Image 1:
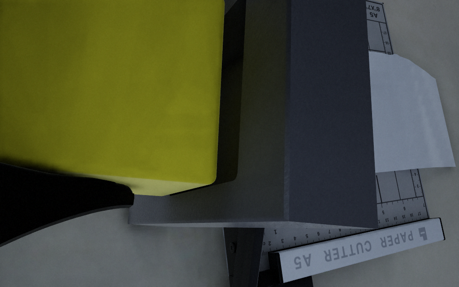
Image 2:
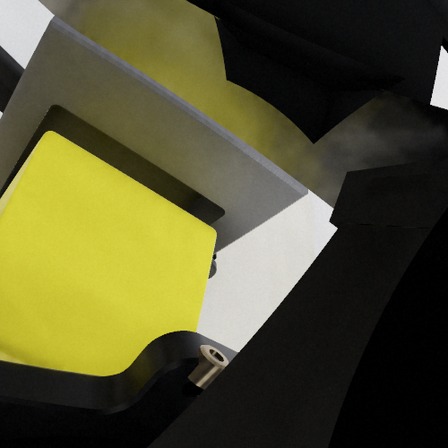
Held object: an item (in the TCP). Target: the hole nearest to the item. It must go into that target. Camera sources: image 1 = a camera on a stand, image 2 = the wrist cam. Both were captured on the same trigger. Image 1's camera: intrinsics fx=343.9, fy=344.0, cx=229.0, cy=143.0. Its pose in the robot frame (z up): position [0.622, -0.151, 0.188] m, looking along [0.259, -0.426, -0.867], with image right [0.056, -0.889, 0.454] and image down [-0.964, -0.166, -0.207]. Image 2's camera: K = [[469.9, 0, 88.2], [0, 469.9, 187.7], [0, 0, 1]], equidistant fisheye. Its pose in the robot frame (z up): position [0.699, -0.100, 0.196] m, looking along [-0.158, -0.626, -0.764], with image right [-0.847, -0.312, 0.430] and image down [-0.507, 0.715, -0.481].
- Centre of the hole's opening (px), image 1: (202, 107)
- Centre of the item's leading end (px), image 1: (191, 111)
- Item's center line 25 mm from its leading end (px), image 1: (123, 100)
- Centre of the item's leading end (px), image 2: (93, 220)
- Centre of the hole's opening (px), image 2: (97, 207)
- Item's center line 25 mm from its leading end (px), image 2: (69, 283)
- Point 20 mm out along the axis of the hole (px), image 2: (78, 255)
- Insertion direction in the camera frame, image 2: [0.31, -0.72, 0.63]
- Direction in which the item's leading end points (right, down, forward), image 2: [0.31, -0.75, 0.58]
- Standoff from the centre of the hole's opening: 2.8 mm
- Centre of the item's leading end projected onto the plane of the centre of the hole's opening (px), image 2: (96, 214)
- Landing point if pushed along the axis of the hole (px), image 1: (198, 113)

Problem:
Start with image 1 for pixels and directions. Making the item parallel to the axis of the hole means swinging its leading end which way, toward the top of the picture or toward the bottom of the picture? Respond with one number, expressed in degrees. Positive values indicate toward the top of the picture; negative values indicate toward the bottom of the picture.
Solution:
-2

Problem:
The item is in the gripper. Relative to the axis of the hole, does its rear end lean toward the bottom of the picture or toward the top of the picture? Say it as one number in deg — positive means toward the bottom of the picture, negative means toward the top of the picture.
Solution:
2

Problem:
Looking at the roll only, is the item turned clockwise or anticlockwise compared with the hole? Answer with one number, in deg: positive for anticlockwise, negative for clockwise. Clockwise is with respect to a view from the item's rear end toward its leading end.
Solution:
-1

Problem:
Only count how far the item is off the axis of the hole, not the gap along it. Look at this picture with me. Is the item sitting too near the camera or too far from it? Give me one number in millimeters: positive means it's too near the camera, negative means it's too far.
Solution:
-2.7 mm

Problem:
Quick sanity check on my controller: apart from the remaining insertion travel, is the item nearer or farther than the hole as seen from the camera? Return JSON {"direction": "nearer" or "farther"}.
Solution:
{"direction": "farther"}

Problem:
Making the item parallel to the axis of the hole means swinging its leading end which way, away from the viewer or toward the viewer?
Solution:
Away

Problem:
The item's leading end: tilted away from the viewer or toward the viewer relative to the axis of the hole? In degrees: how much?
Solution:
2 degrees toward

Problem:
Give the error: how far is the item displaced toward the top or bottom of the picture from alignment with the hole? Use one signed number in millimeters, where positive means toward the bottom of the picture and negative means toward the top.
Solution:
+2.3 mm

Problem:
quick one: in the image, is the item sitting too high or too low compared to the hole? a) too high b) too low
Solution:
b

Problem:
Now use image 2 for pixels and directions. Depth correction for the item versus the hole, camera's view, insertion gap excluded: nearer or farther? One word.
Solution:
nearer

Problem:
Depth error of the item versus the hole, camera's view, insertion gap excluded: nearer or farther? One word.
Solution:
farther
